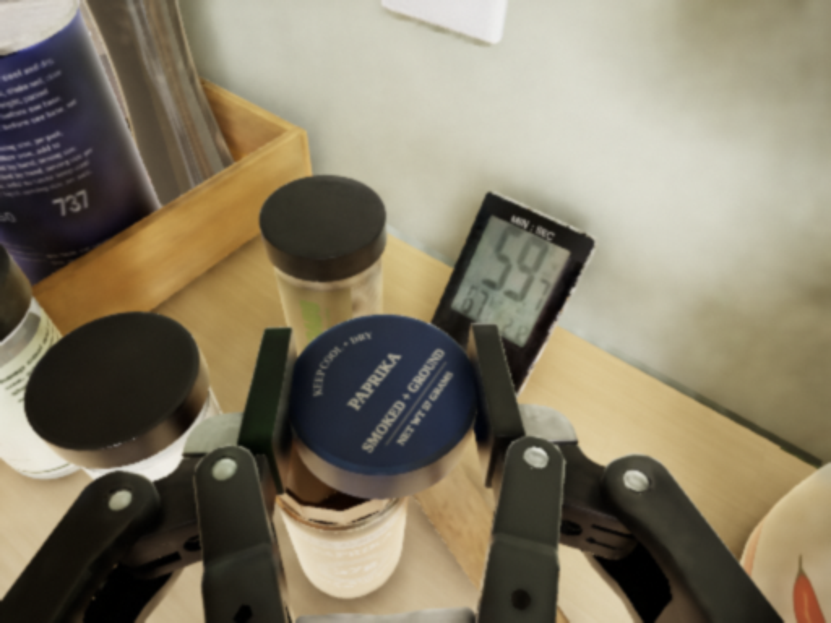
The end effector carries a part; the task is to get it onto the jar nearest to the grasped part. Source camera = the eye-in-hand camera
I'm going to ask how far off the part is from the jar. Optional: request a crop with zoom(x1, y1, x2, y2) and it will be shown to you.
zoom(210, 243, 590, 623)
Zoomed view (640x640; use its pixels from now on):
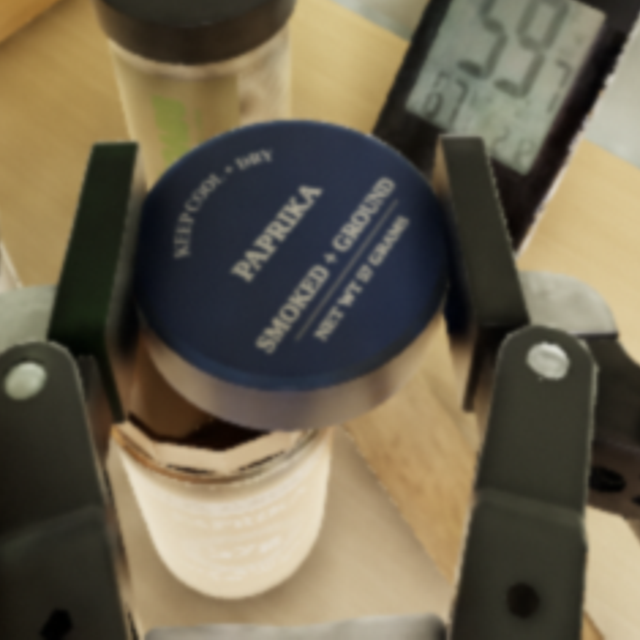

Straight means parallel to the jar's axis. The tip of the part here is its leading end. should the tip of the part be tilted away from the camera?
yes

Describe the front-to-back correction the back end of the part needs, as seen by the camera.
Leaning toward the camera
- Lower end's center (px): (291, 284)
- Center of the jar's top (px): (217, 324)
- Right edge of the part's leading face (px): (441, 269)
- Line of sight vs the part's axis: 32°
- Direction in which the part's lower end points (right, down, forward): [-0.03, 0.67, 0.74]
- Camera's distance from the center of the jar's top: 16.7 cm
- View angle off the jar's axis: 27°
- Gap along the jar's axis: 13.2 mm
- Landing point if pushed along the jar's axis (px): (292, 321)
